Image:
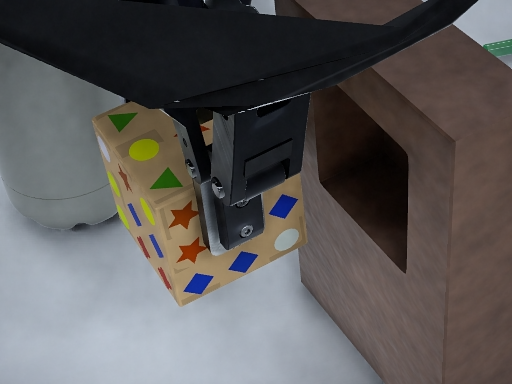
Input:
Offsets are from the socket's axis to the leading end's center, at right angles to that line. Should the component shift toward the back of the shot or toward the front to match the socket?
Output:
Toward the front

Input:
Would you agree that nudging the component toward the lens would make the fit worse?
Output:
No

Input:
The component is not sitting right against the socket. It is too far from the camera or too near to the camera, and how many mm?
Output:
Too far from the camera, by 25 mm.

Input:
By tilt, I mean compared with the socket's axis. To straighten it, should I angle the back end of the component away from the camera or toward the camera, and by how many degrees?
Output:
Toward the camera, 2 degrees

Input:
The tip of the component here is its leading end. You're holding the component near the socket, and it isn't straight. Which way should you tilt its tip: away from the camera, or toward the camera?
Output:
away

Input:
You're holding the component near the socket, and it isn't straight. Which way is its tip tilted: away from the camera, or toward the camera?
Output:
toward

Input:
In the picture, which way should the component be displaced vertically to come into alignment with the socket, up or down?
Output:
Down
